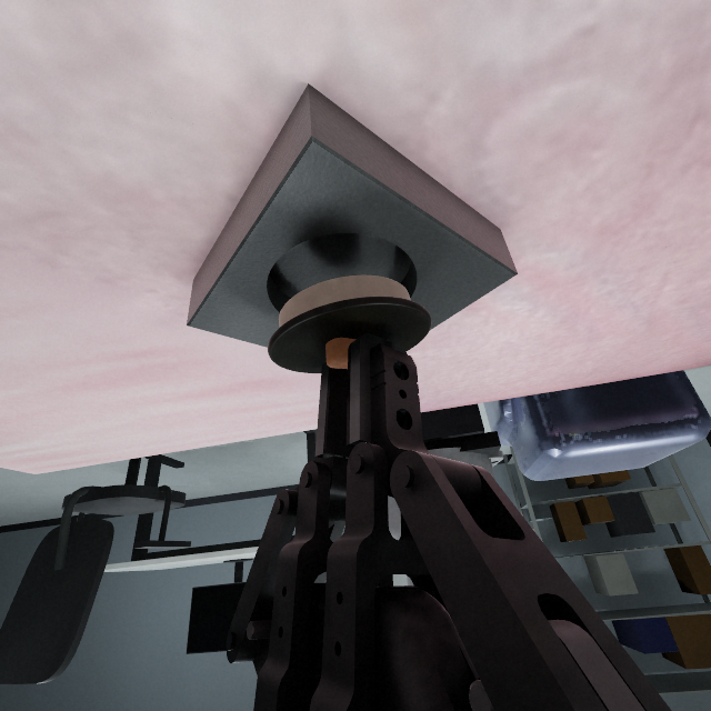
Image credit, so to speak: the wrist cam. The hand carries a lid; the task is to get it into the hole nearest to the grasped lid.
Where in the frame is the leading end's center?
[344, 311]

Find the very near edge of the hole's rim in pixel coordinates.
[337, 233]

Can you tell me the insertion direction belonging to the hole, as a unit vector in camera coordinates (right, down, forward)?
[-0.09, -0.87, 0.49]

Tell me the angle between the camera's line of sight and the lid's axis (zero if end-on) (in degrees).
63°

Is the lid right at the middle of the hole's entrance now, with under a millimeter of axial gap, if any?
No

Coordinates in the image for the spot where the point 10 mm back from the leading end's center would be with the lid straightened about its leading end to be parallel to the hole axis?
[346, 334]

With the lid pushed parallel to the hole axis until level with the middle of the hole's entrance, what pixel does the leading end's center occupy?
[341, 279]

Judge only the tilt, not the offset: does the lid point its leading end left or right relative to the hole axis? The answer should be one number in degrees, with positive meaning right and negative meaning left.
-6

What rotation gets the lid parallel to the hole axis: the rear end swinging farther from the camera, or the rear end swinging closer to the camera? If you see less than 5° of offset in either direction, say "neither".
Closer

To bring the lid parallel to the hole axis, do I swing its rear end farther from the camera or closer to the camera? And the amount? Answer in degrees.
Closer, 9°

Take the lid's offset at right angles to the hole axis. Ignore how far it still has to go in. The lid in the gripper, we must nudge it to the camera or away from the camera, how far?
Away from the camera, 7.0 mm.

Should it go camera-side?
No.

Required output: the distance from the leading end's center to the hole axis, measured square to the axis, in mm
7.0 mm
